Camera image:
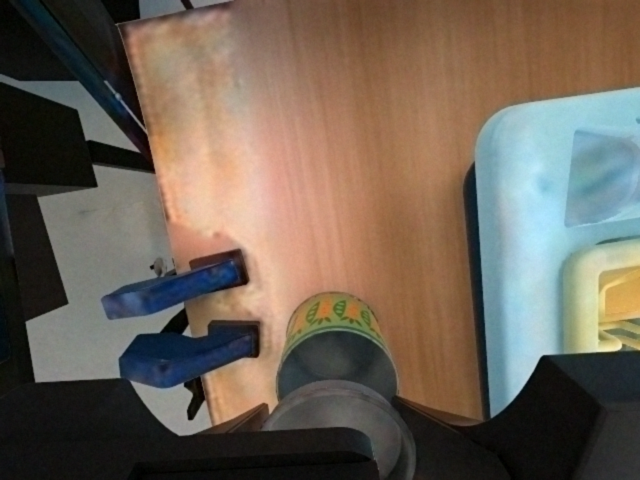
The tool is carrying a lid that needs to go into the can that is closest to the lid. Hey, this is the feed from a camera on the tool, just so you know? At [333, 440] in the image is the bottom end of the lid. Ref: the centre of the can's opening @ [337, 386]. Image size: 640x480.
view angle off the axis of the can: 35.7 degrees
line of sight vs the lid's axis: 46.3 degrees
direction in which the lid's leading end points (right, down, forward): [-0.01, -0.19, 0.98]
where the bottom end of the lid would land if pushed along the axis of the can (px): [331, 399]

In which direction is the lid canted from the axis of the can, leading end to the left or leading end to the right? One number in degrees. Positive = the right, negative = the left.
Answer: -0.9

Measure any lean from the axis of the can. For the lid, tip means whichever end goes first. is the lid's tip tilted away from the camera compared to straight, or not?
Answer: no

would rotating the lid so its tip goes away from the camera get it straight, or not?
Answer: yes

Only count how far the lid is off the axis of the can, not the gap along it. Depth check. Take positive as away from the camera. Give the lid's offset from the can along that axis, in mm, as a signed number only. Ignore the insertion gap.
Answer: +7.1

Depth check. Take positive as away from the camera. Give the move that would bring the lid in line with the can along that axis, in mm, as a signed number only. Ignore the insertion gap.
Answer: -7.1
